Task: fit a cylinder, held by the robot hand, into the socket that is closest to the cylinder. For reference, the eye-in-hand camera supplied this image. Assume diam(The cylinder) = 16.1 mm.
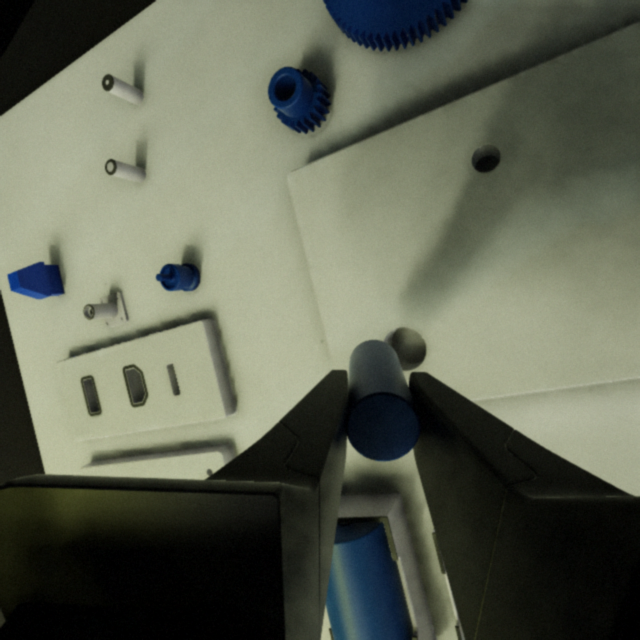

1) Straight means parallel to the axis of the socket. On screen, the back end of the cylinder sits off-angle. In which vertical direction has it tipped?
Down

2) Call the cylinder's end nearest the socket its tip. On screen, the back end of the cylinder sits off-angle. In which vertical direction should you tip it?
Up

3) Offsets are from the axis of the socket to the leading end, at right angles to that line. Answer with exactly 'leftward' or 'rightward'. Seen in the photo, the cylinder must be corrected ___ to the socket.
rightward

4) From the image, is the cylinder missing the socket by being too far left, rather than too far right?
Yes

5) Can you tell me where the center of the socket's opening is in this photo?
x=404, y=348

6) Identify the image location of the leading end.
x=373, y=363

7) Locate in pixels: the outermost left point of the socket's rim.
x=382, y=347

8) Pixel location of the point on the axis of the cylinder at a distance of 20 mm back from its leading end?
x=376, y=383

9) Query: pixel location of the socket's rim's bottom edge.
x=403, y=370

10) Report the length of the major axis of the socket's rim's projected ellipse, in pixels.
45

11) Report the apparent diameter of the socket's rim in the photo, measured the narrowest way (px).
42

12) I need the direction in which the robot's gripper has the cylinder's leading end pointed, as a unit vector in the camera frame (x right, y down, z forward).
[0.08, -0.19, 0.98]

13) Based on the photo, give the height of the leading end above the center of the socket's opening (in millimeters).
27.0

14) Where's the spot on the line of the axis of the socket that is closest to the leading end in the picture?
x=385, y=361

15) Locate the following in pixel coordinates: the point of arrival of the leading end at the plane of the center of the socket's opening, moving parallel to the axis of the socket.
x=393, y=350

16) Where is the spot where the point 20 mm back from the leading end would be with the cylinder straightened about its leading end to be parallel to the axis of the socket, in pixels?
x=353, y=376

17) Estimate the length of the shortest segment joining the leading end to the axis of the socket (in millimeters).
4.0
